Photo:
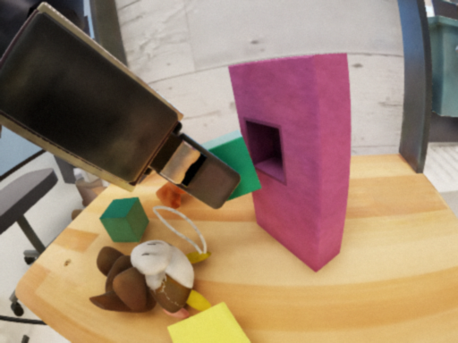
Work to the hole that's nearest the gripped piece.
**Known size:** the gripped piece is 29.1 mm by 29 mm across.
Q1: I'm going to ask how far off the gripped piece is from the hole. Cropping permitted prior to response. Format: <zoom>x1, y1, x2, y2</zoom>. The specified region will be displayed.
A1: <zoom>200, 90, 320, 210</zoom>
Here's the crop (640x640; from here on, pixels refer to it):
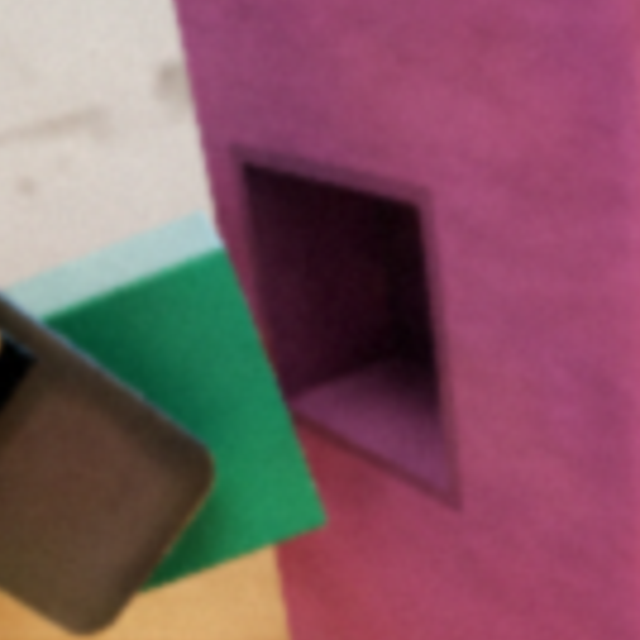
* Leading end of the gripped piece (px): (262, 353)
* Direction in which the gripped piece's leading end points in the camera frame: [0.93, -0.36, -0.09]
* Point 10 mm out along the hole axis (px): (264, 350)
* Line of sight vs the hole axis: 58.9 deg
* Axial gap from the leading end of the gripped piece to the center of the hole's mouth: 9 mm
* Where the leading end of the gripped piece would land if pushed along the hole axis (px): (330, 325)
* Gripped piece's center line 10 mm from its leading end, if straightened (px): (180, 387)

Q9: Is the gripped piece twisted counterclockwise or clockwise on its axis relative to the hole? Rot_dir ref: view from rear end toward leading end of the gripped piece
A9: Counterclockwise

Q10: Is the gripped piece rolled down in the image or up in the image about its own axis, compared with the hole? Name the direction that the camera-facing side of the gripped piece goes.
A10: Up

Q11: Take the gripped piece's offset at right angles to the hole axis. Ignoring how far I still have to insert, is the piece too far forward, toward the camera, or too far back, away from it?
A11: It's too far back.

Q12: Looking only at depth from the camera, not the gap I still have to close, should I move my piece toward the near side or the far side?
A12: Toward the near side.

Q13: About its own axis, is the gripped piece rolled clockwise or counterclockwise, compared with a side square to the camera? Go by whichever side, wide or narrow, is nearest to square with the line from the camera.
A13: Clockwise

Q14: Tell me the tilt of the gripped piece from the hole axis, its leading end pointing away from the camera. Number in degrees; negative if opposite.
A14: -25.9
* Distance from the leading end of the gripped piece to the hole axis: 3 mm
